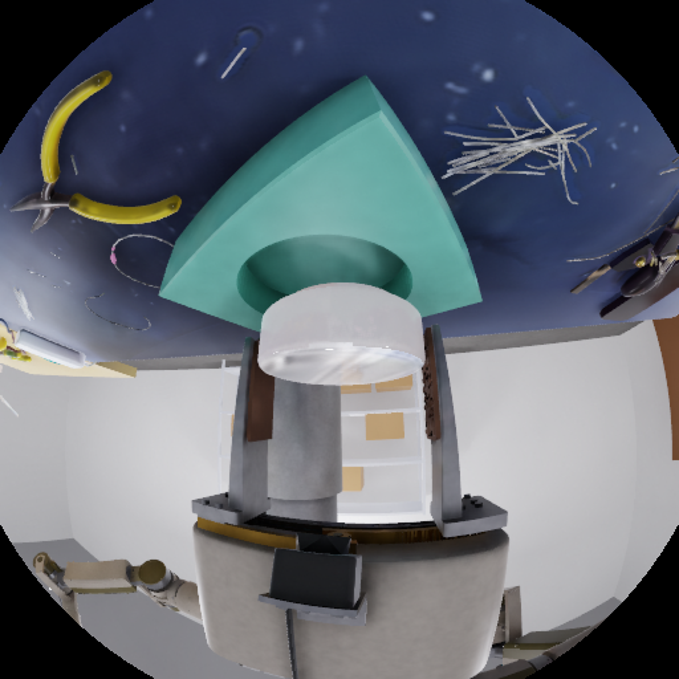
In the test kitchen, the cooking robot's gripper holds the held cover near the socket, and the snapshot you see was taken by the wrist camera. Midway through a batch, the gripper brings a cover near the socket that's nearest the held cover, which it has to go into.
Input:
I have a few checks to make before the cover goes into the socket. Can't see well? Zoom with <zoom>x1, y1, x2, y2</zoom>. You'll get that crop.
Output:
<zoom>130, 140, 470, 480</zoom>
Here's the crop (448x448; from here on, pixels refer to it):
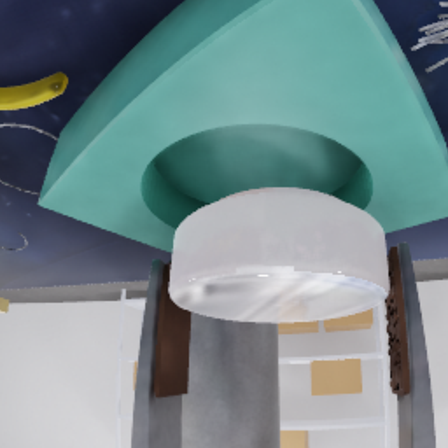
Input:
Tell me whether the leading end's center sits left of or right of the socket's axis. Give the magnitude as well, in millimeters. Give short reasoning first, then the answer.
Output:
Leading end at (279, 229), socket at (256, 201)
Gap along the axis ≈ 3.1 mm
Pushed straight in, it lands at (279, 222)
Its miss has a component of 22.5 px right
Scale that way ≈ 2.72 px/mm
Offset = 22.5 / 2.72 = 8.3 mm
=> Right, 8.3 mm
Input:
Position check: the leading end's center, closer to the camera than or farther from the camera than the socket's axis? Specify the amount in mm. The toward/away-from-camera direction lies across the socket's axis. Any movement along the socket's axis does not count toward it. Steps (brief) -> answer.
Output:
Leading end at (279, 229), socket at (256, 201)
Gap along the axis ≈ 3.1 mm
Pushed straight in, it lands at (279, 222)
Its miss has a component of 20.9 px farther from the camera
Scale that way ≈ 1.25 px/mm
Offset = 20.9 / 1.25 = 16.7 mm
=> Farther, 16.7 mm
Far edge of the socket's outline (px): (260, 245)
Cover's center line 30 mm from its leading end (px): (280, 305)
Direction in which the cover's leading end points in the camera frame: [0.00, -0.94, 0.34]
